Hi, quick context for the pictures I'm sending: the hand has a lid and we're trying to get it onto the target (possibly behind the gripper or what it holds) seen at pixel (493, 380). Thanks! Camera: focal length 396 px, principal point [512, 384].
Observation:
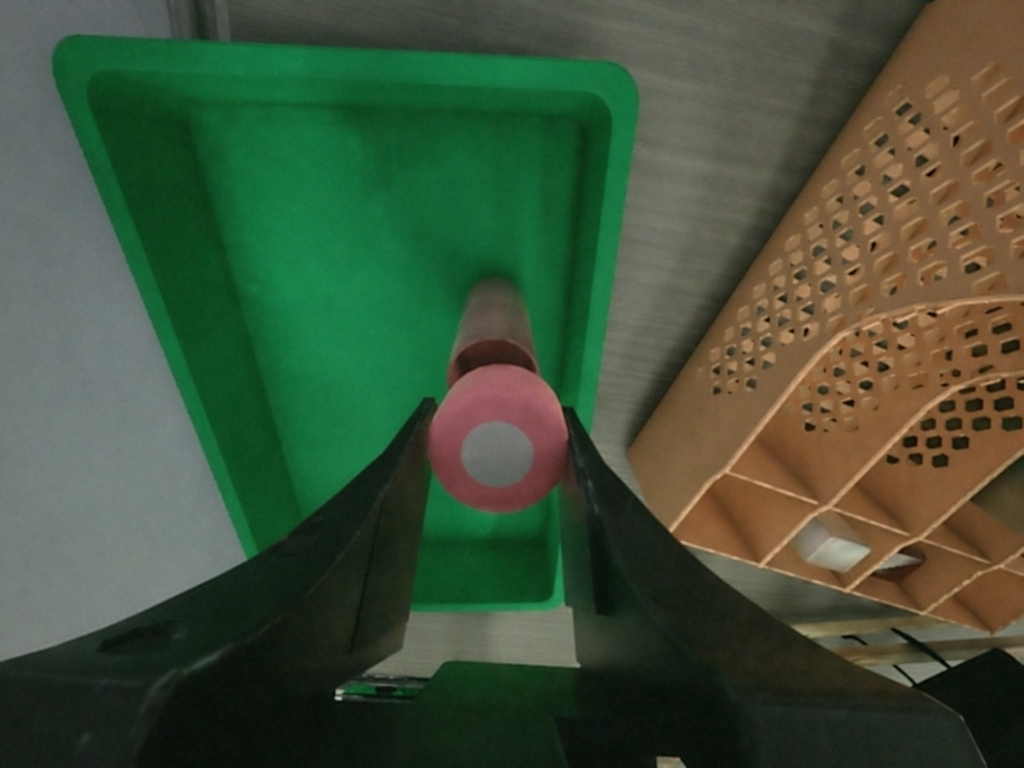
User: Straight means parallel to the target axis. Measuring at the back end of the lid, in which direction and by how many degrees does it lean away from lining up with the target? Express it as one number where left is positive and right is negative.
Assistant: +3°
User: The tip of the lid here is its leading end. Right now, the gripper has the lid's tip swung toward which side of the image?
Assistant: Right
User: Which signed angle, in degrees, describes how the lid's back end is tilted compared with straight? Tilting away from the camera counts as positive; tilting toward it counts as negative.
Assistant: -11°
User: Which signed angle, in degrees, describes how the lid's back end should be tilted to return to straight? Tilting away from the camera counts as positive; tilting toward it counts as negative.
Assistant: +11°
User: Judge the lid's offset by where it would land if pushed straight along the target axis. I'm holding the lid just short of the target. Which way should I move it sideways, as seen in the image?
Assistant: Left.
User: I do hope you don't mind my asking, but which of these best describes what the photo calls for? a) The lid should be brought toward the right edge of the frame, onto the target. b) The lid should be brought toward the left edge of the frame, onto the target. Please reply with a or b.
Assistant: b
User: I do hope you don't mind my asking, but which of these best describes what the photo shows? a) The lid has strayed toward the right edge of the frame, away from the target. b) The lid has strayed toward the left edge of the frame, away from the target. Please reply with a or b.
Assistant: a
